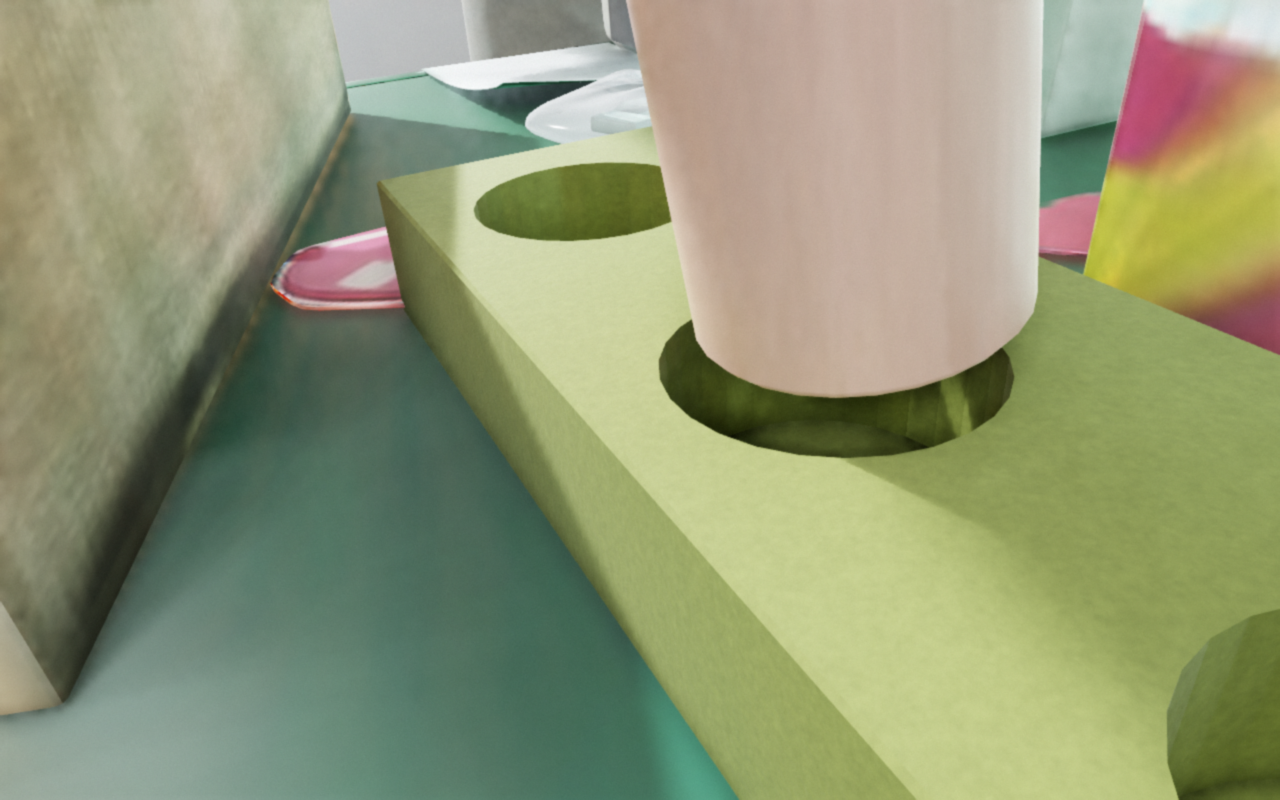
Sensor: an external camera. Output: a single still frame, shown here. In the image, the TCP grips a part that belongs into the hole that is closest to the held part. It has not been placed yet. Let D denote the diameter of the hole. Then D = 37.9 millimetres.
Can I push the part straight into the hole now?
No. Swing the part's rear end 8° right and 3° away from the camera, pivoting on its bottom. Shift the part 3 mm left and 2 mm towards the camera. Then guide it straight in.
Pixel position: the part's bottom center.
(858, 309)
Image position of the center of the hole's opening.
(830, 359)
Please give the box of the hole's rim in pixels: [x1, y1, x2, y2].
[659, 287, 1011, 456]
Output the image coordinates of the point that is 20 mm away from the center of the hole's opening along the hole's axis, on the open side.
(838, 182)
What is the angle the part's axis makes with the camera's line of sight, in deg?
61°
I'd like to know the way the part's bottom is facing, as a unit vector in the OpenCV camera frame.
[0.21, 0.82, 0.53]
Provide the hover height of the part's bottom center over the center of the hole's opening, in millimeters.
5 mm
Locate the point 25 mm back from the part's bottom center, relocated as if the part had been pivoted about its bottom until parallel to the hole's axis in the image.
(873, 71)
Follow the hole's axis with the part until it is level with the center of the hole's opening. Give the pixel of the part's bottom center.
(855, 352)
